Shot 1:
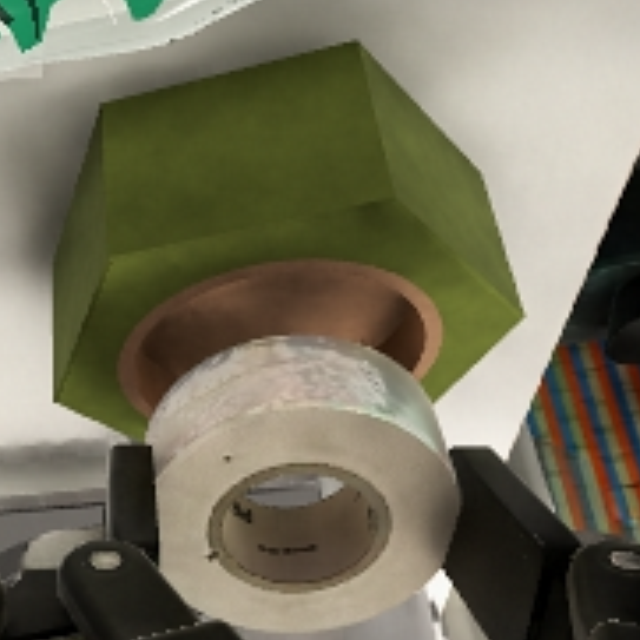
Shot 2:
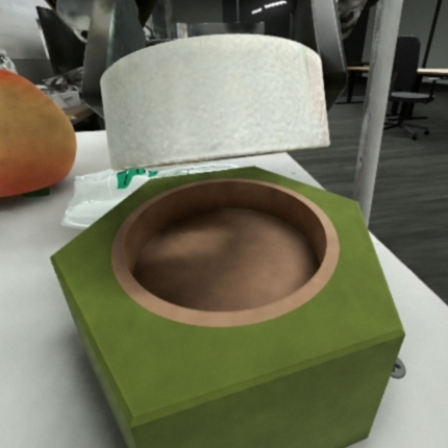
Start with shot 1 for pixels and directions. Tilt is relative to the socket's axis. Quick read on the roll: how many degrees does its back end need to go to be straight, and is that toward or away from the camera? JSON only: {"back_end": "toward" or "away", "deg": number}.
{"back_end": "away", "deg": 22.3}
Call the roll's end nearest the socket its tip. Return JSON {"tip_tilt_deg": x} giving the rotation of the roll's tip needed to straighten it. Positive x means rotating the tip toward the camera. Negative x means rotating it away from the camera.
{"tip_tilt_deg": 22.3}
